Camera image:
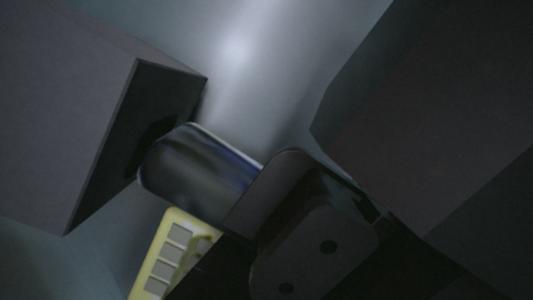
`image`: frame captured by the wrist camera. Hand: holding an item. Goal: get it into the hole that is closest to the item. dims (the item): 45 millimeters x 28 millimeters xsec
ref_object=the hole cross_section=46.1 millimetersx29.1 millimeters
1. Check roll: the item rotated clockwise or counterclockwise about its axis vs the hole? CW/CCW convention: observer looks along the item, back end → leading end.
Counterclockwise
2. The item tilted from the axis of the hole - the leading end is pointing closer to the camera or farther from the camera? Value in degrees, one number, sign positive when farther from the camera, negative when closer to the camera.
0
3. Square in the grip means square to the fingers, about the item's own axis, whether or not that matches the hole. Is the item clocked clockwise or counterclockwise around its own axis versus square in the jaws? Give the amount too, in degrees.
0°
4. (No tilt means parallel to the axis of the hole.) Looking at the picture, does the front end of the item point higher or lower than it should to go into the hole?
higher
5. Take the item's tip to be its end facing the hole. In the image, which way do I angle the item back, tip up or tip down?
Tip down
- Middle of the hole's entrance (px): x=155, y=142
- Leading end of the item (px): x=161, y=144
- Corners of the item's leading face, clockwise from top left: x=150, y=140, x=184, y=120, x=168, y=148, x=131, y=177
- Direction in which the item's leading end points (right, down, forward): [-0.82, -0.54, -0.18]
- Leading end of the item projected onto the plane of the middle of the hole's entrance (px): x=155, y=142
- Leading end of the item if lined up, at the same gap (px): x=161, y=145
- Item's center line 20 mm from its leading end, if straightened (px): x=198, y=162
